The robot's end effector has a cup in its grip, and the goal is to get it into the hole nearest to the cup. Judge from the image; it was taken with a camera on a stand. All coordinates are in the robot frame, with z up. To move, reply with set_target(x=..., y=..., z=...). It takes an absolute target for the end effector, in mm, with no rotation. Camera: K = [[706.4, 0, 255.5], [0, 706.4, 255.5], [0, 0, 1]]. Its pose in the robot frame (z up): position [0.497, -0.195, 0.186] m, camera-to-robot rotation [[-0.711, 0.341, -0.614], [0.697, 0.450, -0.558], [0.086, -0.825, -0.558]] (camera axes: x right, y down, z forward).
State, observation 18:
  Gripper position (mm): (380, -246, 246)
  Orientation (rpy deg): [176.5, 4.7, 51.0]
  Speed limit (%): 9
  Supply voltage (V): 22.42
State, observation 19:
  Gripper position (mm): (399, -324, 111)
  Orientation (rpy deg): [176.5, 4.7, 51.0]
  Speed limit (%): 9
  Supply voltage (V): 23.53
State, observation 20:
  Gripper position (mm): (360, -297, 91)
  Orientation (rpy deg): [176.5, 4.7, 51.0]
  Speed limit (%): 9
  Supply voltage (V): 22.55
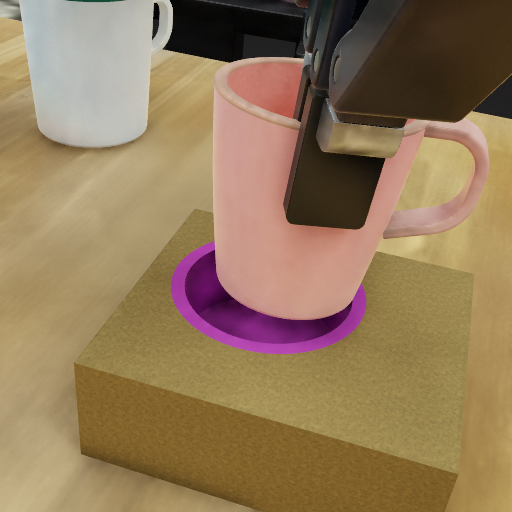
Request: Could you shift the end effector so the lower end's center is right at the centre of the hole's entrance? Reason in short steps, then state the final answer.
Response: Now at (360, -297, 91)
Move by (2, -5, -6)
x: 360 + 2 = 362
y: -297 - 5 = -302
z: 91 - 6 = 85
Answer: set_target(x=362, y=-302, z=85)

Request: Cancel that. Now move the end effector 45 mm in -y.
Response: set_target(x=360, y=-342, z=91)
